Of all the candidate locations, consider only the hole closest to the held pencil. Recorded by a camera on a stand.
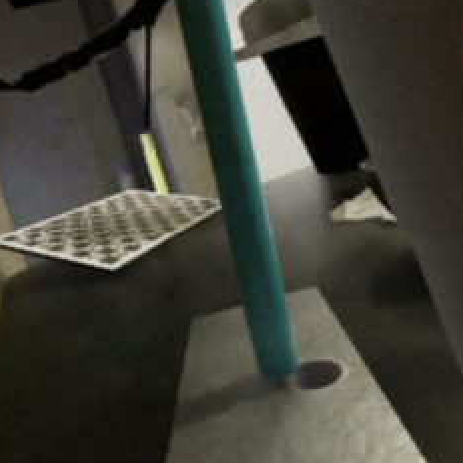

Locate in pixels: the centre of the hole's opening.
x=315, y=374
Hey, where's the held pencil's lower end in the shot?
x=278, y=369
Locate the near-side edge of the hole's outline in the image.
x=320, y=388
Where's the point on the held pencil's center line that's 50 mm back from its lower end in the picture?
x=213, y=68
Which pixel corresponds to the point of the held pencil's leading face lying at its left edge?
x=258, y=372
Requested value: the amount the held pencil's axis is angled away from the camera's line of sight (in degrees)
58°
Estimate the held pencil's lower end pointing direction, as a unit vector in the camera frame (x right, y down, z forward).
[0.23, 0.96, 0.14]
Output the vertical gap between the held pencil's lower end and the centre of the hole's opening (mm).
1 mm
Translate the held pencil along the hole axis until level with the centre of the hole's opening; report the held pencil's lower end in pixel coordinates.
x=281, y=376
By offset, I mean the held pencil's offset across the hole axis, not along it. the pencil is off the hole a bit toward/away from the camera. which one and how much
away, 2 mm
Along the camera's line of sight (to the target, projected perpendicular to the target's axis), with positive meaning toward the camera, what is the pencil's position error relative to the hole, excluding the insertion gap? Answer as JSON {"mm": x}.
{"mm": -2}
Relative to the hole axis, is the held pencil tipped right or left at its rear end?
Right
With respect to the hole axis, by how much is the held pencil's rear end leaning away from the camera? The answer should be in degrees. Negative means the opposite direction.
-4
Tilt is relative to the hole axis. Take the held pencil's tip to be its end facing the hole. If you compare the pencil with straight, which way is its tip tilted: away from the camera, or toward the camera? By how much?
Away from the camera, 4 degrees
